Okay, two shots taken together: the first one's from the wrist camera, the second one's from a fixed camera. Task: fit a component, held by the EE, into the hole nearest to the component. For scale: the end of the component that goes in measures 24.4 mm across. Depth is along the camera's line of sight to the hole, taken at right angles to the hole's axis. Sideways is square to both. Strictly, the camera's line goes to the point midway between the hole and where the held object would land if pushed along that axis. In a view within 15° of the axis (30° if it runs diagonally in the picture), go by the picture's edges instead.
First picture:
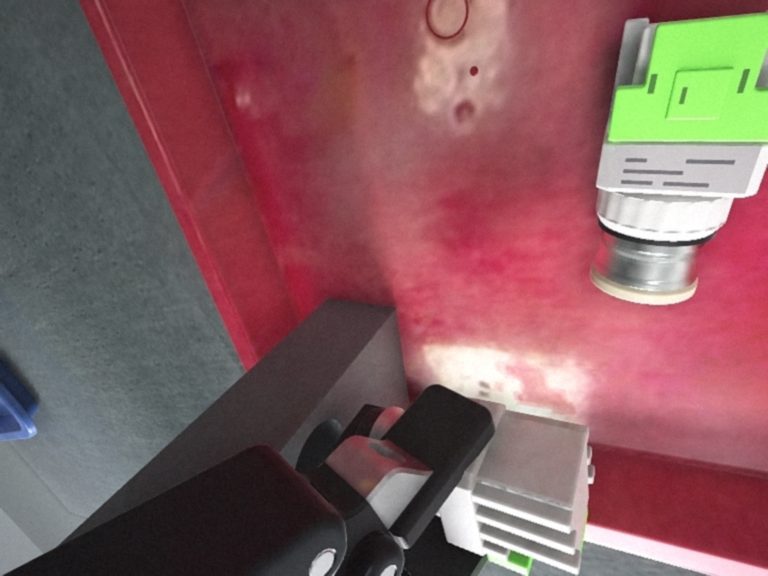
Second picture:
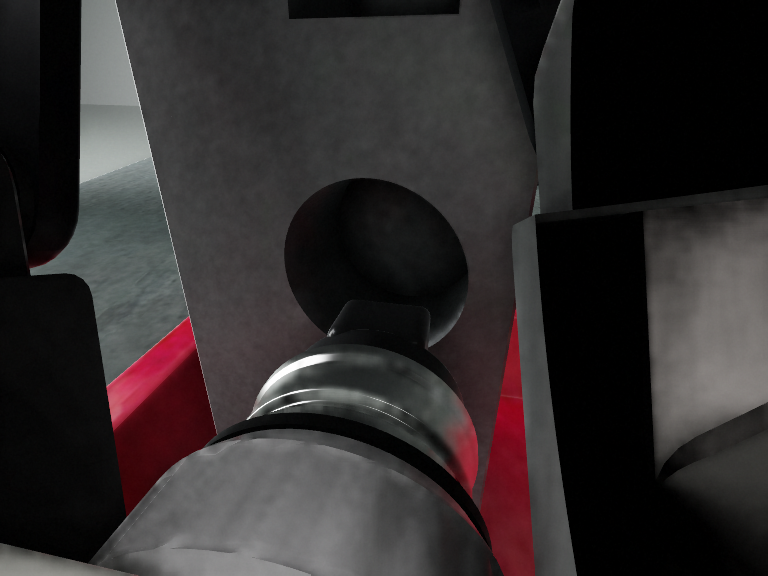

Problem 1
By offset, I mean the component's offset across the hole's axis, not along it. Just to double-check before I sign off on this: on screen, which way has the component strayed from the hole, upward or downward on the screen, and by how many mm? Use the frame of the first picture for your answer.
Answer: Upward, 11.2 mm
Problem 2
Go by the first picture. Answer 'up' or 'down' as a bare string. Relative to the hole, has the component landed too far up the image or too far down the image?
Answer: up
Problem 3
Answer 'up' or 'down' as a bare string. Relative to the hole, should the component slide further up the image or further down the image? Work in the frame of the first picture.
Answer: down
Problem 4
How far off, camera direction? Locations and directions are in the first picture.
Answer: 1.7 mm too far from the camera.
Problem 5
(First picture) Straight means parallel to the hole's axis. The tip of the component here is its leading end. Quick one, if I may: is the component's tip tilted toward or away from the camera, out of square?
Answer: Away
